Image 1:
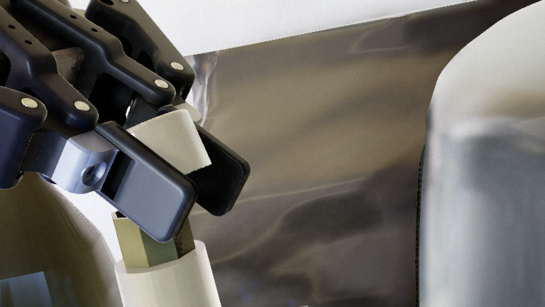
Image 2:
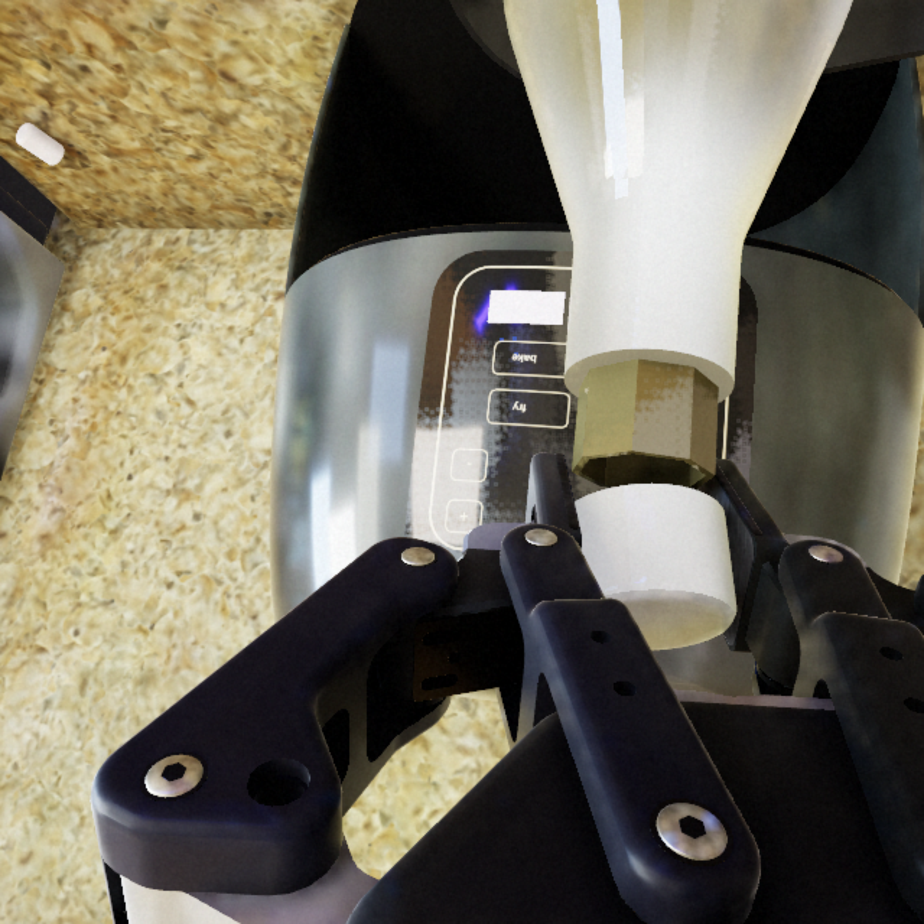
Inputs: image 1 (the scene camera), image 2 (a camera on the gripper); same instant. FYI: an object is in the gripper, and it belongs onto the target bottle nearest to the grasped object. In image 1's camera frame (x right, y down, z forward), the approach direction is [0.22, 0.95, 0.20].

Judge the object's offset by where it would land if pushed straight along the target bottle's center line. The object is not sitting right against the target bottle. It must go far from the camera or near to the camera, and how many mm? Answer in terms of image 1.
Far from the camera, by 3.9 mm.
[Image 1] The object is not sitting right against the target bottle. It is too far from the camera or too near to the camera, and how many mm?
Too near to the camera, by 3.9 mm.
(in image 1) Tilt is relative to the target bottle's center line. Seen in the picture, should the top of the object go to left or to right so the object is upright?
right
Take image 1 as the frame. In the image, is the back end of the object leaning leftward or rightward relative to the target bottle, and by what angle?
Leftward, 9°
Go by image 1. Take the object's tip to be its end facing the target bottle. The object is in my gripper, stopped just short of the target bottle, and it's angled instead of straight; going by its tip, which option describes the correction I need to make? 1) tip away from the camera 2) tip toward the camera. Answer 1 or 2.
1
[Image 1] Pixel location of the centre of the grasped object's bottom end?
(167, 182)
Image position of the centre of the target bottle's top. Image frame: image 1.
(146, 206)
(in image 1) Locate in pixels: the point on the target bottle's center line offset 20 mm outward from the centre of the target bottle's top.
(131, 148)
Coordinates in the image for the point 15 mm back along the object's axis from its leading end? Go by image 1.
(150, 139)
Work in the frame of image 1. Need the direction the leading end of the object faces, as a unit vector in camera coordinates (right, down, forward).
[0.39, 0.92, 0.00]
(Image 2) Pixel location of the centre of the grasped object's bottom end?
(639, 524)
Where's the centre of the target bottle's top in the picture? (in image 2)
(641, 473)
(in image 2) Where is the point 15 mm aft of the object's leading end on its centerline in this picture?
(646, 599)
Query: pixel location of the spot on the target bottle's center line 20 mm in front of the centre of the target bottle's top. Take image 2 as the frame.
(634, 584)
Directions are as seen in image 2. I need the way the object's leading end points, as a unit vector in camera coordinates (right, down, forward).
[0.04, -0.85, 0.52]
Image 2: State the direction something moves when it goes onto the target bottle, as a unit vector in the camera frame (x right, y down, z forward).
[0.13, -0.95, 0.29]
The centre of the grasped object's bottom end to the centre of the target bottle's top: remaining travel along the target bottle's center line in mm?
7.1 mm
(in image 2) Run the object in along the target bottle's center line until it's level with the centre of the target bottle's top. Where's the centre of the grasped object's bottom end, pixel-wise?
(642, 488)
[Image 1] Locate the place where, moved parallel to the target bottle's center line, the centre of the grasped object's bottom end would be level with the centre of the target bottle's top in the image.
(173, 202)
